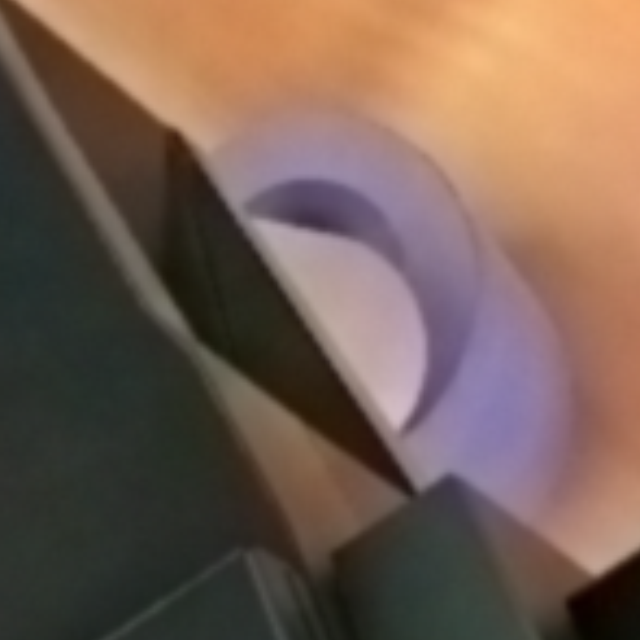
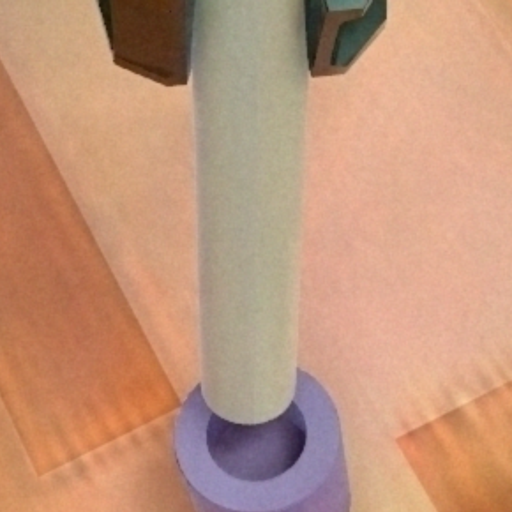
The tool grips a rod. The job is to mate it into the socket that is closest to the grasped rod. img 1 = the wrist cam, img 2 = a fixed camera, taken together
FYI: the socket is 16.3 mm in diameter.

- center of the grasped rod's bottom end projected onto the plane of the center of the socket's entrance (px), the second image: (250, 397)
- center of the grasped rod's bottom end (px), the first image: (325, 346)

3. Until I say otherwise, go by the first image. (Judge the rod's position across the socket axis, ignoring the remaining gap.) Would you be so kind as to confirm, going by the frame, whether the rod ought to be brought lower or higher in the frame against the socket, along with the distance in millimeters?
Higher, 5.9 mm

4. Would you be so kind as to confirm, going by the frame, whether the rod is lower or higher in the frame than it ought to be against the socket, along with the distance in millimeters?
Lower, 5.9 mm
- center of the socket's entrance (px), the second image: (256, 433)
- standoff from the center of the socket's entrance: 4.3 mm
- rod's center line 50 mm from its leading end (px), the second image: (249, 172)
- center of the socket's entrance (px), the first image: (303, 286)
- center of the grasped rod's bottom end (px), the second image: (248, 387)
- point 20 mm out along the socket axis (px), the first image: (216, 197)

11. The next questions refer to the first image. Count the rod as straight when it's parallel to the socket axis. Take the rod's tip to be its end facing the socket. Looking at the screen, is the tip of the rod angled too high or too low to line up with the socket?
Too high

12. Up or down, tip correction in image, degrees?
Down 14°
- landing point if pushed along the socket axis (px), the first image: (342, 363)
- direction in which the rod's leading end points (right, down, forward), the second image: [0.04, 0.63, 0.78]
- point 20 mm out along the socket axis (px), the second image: (242, 384)

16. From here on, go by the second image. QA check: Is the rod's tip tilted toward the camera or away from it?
The tip is tilted 11° toward the camera.

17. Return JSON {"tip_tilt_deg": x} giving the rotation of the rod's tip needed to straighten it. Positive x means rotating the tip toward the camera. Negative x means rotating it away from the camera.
{"tip_tilt_deg": -11}

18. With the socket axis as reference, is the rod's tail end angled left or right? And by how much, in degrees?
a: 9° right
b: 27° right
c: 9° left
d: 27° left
a
